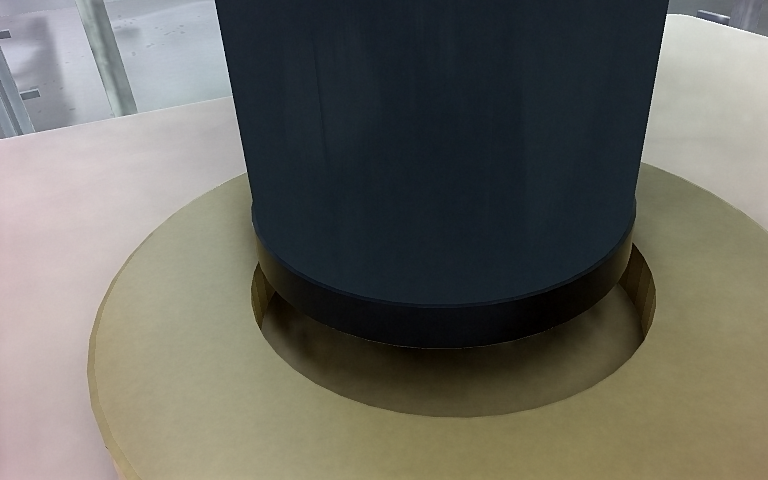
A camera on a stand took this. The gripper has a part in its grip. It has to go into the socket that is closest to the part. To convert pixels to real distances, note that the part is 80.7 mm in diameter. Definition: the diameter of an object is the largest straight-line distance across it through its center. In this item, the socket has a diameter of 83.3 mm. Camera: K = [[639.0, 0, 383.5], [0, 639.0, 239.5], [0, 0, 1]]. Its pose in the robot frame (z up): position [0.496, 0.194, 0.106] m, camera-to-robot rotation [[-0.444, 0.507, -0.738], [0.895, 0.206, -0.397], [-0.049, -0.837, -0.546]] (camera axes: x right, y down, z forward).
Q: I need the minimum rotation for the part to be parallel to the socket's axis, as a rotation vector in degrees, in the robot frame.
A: [0, -1, 0]

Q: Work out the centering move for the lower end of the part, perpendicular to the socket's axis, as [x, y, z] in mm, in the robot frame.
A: [8.4, 5.4, 0.0]

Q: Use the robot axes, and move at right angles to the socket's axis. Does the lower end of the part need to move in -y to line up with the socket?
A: No

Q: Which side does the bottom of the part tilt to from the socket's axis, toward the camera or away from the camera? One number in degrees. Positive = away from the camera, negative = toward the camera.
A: 1

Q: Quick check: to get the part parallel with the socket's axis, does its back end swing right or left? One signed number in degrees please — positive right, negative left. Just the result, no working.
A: 0

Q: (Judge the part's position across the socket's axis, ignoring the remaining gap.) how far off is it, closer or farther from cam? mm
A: farther, 9.8 mm

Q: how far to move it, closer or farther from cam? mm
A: closer, 9.8 mm
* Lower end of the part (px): [439, 224]
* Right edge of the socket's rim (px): [649, 266]
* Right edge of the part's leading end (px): [625, 223]
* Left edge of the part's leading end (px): [262, 225]
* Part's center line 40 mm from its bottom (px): [437, 47]
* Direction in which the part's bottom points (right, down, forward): [0.06, 0.82, 0.57]
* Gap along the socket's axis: 4.2 mm
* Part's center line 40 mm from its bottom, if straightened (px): [438, 45]
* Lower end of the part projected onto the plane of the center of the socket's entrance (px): [439, 240]
